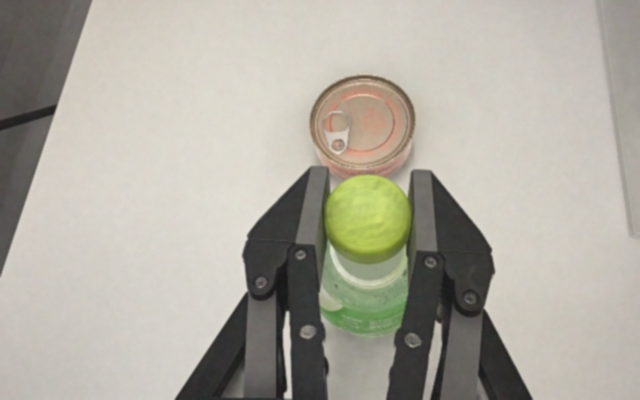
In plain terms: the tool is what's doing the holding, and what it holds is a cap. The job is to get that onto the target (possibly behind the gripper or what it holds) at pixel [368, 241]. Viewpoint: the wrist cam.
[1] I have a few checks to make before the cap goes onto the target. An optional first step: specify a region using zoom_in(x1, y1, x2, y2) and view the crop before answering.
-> zoom_in(300, 160, 460, 320)
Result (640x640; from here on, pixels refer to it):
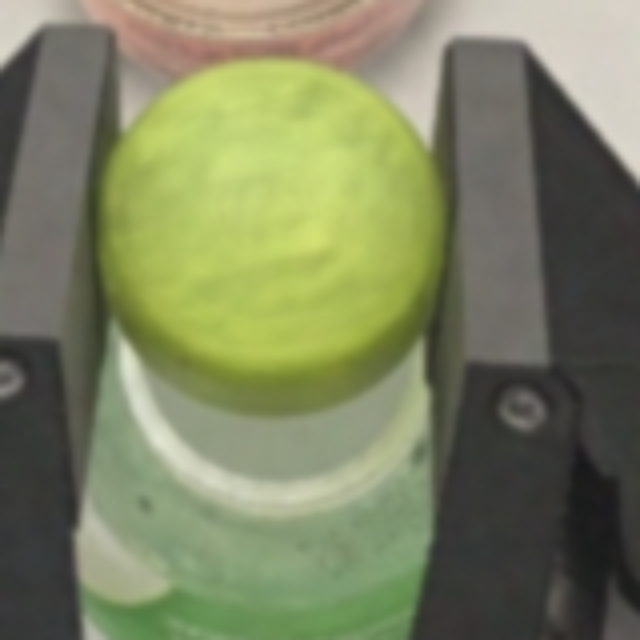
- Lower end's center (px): (270, 254)
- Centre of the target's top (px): (275, 324)
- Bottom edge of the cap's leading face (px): (276, 420)
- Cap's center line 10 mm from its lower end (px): (268, 214)
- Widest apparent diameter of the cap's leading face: 341 px
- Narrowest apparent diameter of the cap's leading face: 318 px
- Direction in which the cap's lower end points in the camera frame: [0.11, 0.39, 0.91]
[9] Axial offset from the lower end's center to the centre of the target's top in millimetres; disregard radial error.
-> Can't tell exactly when looking along the axis: probably 0 to 11 mm. A side view would settle it.
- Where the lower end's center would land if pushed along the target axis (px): (270, 259)
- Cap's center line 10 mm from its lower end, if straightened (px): (268, 223)
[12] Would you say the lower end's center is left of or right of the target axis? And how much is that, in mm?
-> 0.2 mm left
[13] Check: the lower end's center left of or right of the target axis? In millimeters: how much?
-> 0.2 mm left
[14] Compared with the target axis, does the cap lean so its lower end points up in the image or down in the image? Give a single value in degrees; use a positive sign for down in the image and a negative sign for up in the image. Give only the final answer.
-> 5
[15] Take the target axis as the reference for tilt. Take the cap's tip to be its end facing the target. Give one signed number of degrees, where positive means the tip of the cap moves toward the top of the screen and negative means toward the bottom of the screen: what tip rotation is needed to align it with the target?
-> 5
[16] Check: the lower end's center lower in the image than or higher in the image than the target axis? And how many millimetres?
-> 6.0 mm higher
